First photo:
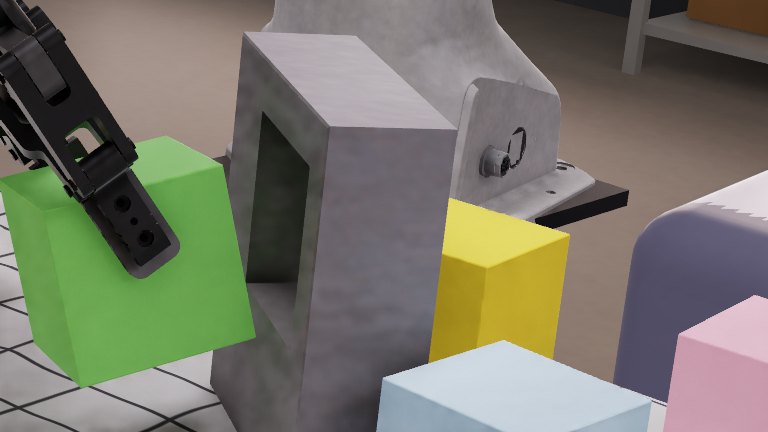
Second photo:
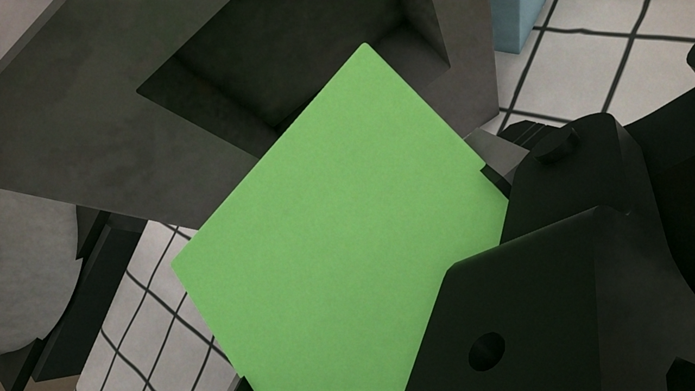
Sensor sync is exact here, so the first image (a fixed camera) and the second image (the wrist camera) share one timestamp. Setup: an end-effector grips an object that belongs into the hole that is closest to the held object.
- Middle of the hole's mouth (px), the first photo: (276, 227)
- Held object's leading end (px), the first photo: (210, 233)
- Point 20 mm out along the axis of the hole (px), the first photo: (225, 227)
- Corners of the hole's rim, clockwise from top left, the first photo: (262, 110), (309, 166), (290, 351), (245, 282)
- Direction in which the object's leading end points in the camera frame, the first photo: [0.91, -0.25, 0.33]
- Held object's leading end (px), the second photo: (322, 173)
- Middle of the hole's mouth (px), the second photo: (328, 77)
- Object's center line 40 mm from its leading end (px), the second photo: (407, 276)
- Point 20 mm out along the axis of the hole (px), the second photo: (357, 122)
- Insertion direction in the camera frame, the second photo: [-0.44, -0.78, 0.44]
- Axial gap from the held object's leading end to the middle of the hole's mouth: 21 mm
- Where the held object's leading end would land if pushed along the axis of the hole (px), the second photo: (298, 127)
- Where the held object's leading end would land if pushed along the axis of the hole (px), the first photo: (262, 234)
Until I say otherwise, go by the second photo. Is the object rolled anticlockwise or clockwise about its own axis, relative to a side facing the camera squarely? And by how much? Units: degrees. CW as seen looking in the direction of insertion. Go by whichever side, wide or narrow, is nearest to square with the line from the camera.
Anticlockwise, 18.6 degrees
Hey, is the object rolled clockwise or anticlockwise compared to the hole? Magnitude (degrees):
Anticlockwise, 7.4 degrees
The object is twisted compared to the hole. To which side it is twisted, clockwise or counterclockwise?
Counterclockwise
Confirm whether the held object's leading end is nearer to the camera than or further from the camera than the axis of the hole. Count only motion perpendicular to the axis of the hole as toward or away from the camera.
Further
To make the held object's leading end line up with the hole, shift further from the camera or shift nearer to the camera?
Nearer
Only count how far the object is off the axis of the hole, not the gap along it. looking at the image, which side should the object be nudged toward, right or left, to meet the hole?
right
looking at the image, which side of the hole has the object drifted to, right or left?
left
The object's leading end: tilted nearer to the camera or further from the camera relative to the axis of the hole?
Nearer
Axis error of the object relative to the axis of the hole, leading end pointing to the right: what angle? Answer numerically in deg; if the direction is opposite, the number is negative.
-9.7
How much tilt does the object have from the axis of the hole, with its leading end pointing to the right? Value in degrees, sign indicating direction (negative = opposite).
-9.7
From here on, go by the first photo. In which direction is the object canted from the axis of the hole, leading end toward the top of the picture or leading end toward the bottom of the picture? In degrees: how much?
Up, 15.3 degrees
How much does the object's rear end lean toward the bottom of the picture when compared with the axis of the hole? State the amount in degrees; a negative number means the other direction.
15.3
